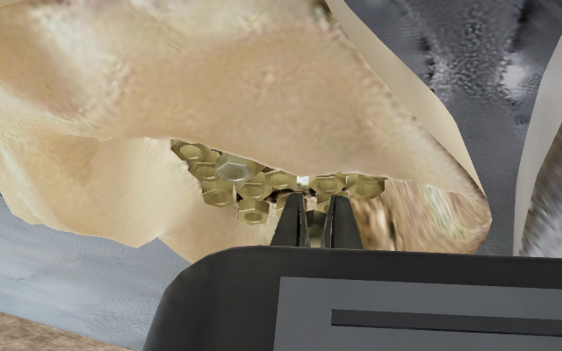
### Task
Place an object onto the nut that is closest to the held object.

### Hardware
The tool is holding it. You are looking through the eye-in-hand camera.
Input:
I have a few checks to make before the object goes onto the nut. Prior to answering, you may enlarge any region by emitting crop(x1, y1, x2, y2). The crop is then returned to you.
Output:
crop(250, 110, 410, 270)
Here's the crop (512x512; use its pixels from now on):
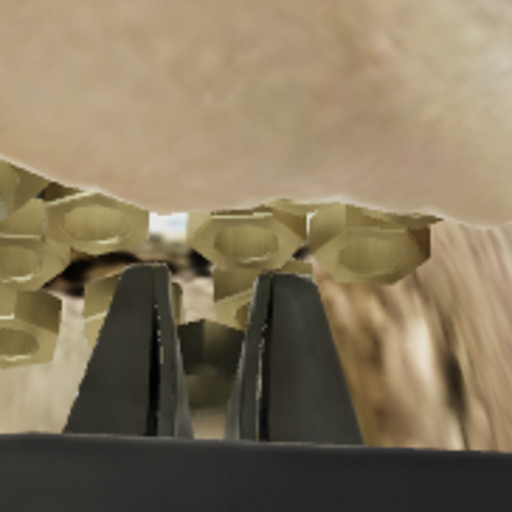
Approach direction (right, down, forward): [0.05, -0.83, 0.56]
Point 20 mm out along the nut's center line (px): (81, 464)
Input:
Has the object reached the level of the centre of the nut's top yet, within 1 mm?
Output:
No
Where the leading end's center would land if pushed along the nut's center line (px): (206, 249)
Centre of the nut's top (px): (96, 225)
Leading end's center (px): (203, 347)
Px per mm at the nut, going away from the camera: 7.3
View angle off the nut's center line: 57 deg
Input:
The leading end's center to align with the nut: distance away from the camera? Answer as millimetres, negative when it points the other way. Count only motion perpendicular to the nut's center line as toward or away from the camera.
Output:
-2.6
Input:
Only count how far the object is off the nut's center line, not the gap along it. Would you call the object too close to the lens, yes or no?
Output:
No
